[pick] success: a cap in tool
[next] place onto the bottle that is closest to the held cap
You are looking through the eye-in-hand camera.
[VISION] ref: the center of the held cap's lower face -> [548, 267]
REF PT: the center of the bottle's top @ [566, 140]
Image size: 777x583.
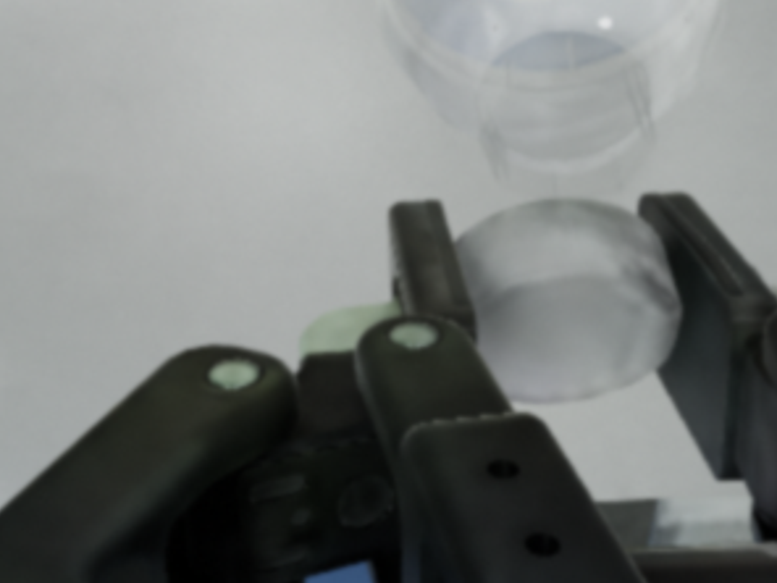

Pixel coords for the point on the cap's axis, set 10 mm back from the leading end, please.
[561, 331]
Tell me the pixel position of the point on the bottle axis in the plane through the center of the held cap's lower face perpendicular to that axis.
[575, 218]
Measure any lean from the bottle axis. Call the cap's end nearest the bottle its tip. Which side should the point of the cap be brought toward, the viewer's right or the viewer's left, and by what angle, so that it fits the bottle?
The viewer's right, 6°
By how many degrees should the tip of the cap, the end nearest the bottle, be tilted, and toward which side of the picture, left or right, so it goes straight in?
6° to the right
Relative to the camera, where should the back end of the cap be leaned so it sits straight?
Toward the camera
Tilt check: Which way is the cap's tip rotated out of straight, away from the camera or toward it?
The tip is rotated 12° toward the camera.
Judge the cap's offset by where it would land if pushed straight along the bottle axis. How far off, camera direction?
8.1 mm too far from the camera.
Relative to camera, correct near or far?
Near
